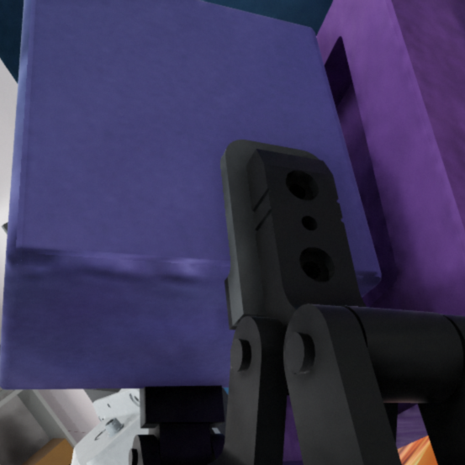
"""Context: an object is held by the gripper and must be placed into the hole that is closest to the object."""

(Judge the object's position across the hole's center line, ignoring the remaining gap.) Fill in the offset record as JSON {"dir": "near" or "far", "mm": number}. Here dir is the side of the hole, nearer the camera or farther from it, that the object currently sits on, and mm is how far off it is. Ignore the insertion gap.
{"dir": "near", "mm": 4.5}
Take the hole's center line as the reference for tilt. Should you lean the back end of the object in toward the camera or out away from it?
away
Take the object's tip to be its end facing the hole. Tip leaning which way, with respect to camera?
Away from the camera.
